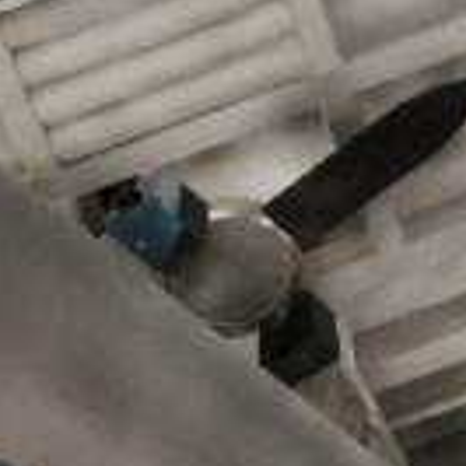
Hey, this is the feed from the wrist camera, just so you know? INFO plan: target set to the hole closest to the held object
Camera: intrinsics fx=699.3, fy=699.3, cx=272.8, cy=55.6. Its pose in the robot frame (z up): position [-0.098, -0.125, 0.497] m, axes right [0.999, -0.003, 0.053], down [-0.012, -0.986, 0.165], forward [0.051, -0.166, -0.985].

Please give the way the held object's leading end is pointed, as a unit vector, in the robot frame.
[0.00, 0.25, -0.97]
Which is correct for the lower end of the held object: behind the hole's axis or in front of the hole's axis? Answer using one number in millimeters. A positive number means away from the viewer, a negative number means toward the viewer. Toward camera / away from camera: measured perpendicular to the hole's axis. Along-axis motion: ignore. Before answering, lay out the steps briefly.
Leading end at (230, 250), hole at (229, 227)
Gap along the axis ≈ 11.1 mm
Pushed straight in, it lands at (230, 231)
Its miss has a component of 3.4 px away from the viewer
Scale that way ≈ 3.62 px/mm
Offset = 3.4 / 3.62 = 0.9 mm
Answer: 0.9
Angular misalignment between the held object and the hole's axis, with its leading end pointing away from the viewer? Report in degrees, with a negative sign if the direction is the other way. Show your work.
Leading end at (230, 250)
10 mm back along its center line: (229, 278)
If it were straight, that would be at (229, 268)
The difference has a component of 10.2 px away from the viewer
At about 4.02 px/mm, that's 10.2 / 4.02 = 2.5 mm
Its rear end leans asin(2.5 / 10) = 14° that way, so its leading end points toward the viewer
Answer: -14
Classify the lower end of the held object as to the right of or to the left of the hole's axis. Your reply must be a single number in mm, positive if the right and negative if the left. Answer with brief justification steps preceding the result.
Leading end at (230, 250), hole at (229, 227)
Gap along the axis ≈ 11.1 mm
Pushed straight in, it lands at (230, 231)
Its miss has a component of 1.4 px to the right
Scale that way ≈ 3.83 px/mm
Offset = 1.4 / 3.83 = 0.4 mm
Answer: 0.4
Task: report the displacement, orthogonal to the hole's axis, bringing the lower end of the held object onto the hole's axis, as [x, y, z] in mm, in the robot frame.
[-0.3, 1.0, 0.0]
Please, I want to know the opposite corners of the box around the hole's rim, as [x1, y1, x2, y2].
[73, 105, 379, 345]
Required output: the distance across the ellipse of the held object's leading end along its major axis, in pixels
137 px
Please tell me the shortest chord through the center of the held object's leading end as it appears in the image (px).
109 px
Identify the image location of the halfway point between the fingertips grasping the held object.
(234, 260)
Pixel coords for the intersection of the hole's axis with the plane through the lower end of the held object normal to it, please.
(228, 246)
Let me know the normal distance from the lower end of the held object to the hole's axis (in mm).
1.0 mm
